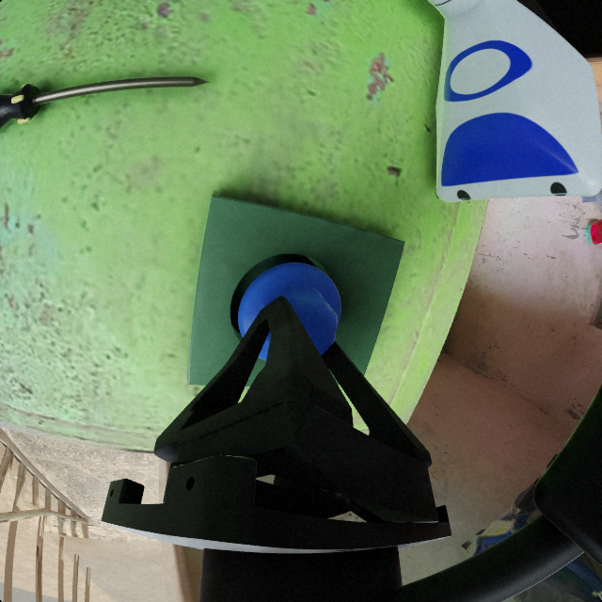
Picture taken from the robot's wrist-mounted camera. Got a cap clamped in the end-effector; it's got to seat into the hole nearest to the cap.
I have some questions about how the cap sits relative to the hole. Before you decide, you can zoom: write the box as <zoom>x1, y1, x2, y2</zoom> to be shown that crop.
<zoom>220, 230, 400, 410</zoom>
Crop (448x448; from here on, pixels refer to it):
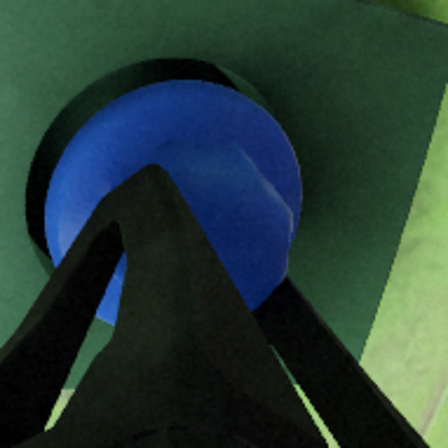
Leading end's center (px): (176, 211)
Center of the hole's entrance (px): (165, 197)
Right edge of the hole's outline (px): (290, 179)
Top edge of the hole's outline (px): (163, 57)
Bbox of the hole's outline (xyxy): [25, 58, 290, 320]
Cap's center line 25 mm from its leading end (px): (221, 259)
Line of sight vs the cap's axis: 28°
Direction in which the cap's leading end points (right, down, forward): [-0.35, -0.31, 0.88]
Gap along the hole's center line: 3.3 mm
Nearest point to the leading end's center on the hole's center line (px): (170, 202)
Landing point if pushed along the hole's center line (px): (171, 205)
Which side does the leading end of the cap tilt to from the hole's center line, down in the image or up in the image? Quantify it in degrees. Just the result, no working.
Down, 1°
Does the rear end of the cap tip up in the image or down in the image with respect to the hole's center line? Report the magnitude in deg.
Up, 1°
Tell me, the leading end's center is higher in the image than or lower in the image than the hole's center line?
Lower
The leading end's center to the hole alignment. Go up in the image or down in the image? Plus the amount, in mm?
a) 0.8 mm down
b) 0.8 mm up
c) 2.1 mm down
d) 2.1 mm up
d
